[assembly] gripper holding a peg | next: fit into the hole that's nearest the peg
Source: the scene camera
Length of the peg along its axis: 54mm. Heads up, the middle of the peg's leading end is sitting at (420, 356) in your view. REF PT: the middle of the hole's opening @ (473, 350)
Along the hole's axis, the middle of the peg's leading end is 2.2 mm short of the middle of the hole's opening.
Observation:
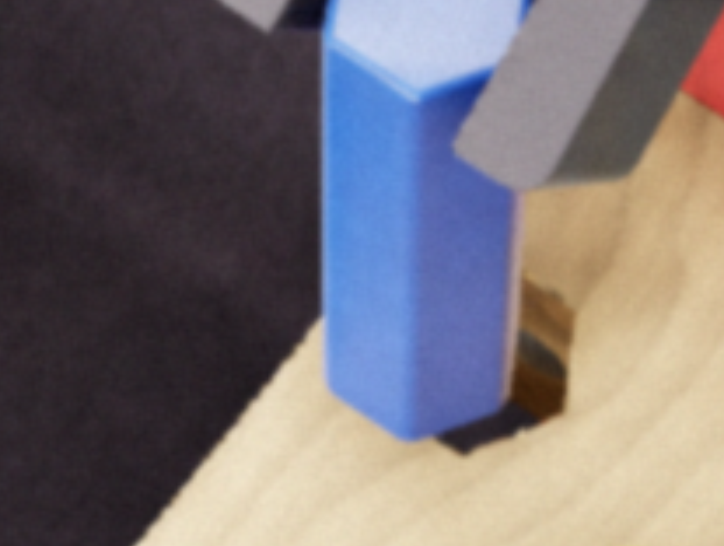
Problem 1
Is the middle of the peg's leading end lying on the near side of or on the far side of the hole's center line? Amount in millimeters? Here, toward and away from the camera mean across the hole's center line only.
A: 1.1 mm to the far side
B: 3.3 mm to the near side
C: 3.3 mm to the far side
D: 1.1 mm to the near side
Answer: D
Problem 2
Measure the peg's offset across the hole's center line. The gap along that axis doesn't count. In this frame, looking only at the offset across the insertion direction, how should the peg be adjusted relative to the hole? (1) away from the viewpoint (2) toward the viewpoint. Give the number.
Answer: 1
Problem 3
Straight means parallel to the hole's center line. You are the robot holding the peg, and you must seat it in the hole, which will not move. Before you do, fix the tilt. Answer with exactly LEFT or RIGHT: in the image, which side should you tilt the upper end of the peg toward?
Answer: LEFT
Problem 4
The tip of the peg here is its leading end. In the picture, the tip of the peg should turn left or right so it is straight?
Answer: right
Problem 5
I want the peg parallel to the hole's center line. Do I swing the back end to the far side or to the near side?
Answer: Near side
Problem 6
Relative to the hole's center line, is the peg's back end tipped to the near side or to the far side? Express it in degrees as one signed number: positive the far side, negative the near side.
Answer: 5
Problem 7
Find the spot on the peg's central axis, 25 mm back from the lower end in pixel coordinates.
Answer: (424, 201)
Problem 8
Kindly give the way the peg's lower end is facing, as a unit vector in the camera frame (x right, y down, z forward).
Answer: [-0.02, 0.52, 0.86]
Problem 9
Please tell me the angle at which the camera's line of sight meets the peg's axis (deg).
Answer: 29
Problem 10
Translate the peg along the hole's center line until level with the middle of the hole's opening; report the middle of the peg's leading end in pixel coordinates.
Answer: (421, 367)
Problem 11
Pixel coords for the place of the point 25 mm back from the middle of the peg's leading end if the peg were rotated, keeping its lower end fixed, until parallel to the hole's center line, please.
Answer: (408, 229)
